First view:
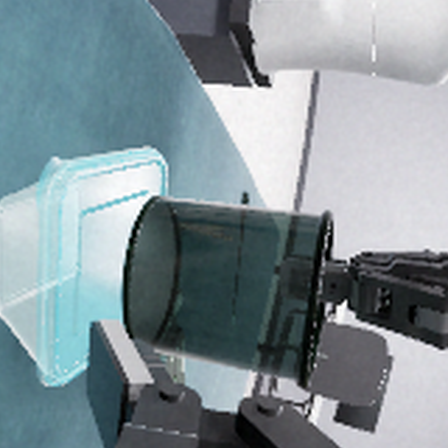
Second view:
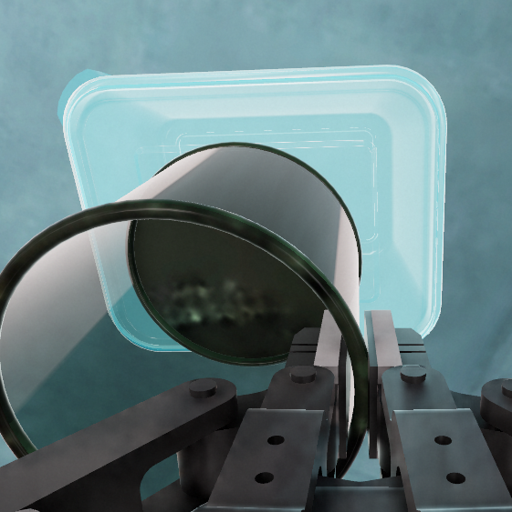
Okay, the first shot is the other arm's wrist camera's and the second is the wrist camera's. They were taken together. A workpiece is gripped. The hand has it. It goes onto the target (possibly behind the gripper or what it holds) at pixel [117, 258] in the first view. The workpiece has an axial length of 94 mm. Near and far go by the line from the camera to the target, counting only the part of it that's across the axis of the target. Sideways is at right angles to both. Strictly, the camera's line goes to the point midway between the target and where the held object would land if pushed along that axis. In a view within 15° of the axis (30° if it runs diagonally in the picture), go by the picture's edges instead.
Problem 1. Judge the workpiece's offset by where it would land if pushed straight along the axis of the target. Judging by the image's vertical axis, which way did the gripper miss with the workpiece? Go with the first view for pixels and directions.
Down

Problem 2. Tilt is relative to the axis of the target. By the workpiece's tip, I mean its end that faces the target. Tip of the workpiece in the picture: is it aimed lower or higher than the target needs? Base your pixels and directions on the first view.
lower

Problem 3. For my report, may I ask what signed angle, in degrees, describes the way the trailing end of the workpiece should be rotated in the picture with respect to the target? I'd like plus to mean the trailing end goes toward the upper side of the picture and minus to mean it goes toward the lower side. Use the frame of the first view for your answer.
-4.0°

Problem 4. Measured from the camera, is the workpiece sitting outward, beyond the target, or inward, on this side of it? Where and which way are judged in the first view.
Inward

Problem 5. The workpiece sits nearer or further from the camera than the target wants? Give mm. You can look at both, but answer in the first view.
Nearer, 1.0 mm.

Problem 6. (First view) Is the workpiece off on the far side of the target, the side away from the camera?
No
